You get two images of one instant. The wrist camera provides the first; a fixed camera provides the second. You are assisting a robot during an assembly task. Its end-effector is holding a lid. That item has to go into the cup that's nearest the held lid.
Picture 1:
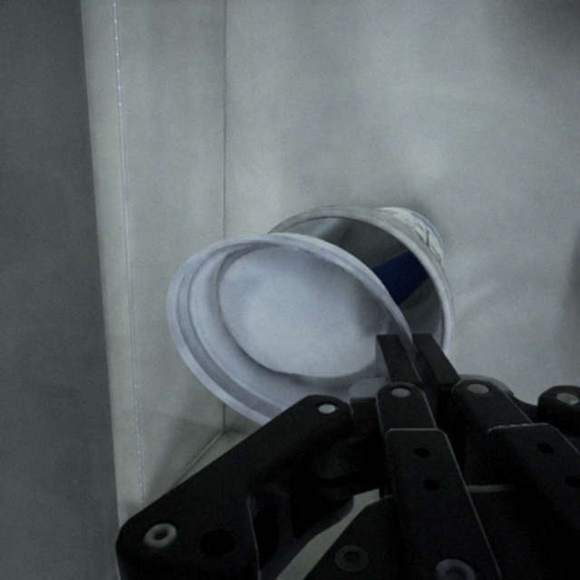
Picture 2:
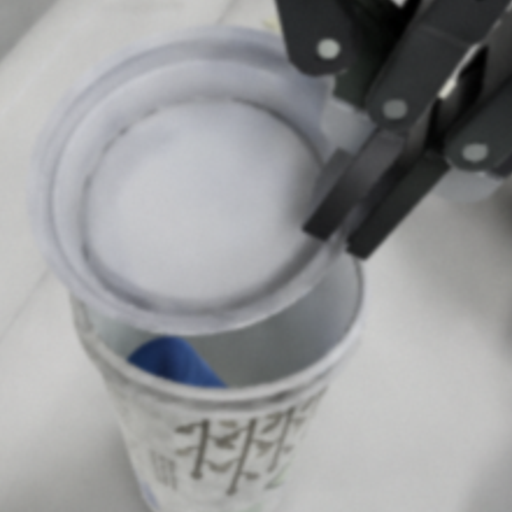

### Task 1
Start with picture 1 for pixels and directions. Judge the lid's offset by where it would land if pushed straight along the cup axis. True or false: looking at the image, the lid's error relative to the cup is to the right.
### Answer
False

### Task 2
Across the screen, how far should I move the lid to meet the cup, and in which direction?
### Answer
8 mm to the right

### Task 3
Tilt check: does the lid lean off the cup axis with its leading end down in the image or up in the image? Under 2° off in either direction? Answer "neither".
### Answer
Up

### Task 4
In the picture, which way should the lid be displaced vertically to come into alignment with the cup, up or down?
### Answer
Down

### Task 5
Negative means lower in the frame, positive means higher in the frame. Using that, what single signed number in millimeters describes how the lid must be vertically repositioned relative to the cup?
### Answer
-6 mm

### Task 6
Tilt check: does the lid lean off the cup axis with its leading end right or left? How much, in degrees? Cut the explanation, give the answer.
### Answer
0°
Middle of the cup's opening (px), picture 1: (336, 319)
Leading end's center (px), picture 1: (302, 317)
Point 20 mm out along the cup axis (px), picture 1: (320, 336)
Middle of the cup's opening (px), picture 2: (217, 271)
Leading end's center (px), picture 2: (200, 205)
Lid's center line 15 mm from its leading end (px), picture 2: (194, 179)
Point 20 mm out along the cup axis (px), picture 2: (219, 222)
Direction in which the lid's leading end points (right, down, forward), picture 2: [0.20, 0.31, 0.93]
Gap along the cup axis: 19 mm
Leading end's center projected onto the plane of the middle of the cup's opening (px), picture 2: (199, 251)
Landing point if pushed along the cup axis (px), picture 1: (318, 302)

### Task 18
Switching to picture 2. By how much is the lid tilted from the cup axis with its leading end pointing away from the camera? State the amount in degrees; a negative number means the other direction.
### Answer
+20
